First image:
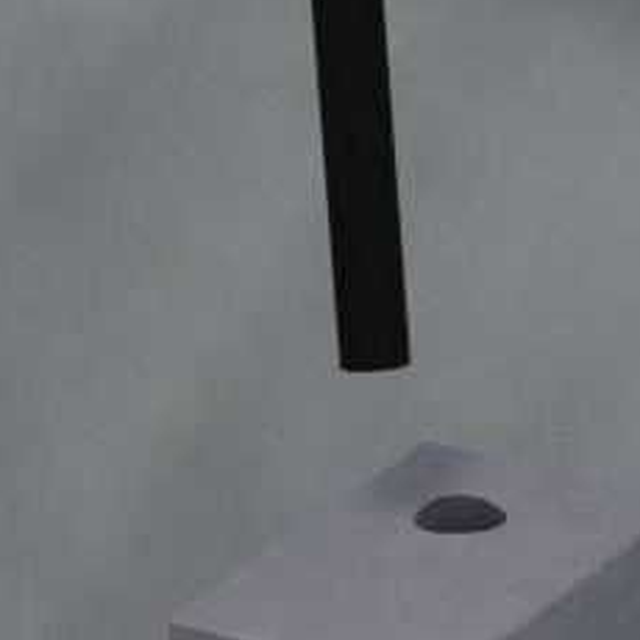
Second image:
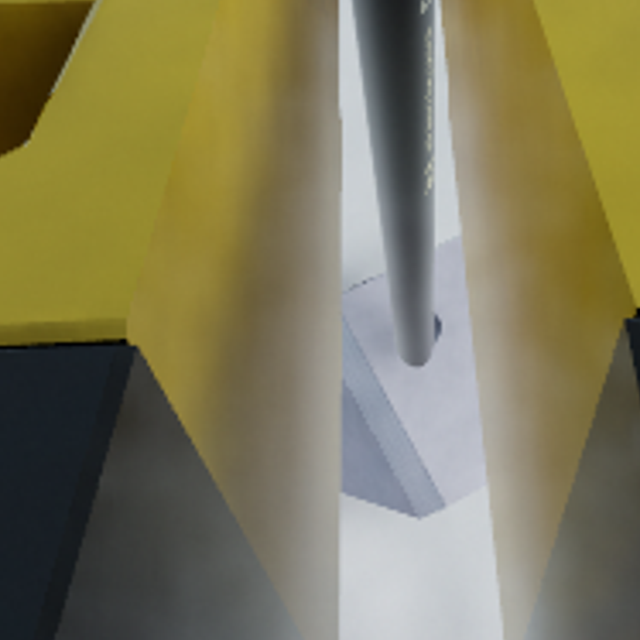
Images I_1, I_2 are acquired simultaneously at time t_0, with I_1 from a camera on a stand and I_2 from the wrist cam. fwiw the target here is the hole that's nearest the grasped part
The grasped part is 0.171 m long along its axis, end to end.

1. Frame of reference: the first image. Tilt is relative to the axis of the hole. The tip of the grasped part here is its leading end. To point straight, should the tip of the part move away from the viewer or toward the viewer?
away
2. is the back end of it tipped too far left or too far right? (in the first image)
left
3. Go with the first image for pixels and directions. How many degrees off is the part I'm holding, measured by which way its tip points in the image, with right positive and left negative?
3°
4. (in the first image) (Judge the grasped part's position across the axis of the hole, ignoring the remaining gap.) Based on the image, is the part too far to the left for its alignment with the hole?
Yes
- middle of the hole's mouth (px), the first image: (459, 515)
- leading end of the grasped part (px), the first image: (374, 363)
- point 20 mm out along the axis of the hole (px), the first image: (456, 334)
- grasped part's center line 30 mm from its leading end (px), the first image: (352, 71)
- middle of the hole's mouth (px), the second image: (419, 330)
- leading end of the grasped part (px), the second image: (415, 348)
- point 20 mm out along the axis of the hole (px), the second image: (435, 307)
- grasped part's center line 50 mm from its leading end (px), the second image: (410, 269)
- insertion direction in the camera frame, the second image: [-0.19, 0.25, 0.95]
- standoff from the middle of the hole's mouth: 17.4 mm
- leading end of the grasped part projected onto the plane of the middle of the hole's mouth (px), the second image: (402, 365)
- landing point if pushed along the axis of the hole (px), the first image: (378, 519)
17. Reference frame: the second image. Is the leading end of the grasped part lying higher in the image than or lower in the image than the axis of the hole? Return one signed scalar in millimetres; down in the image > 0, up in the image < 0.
7.5
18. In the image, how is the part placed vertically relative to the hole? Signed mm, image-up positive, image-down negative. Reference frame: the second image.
-7.5 mm
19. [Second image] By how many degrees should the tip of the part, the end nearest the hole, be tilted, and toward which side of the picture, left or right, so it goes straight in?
9° to the left
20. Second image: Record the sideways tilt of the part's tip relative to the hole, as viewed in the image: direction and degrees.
Right, 9°
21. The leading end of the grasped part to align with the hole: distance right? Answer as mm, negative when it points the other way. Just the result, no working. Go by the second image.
3.3
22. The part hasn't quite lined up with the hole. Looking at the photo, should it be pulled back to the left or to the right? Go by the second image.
It should be pulled back to the right.
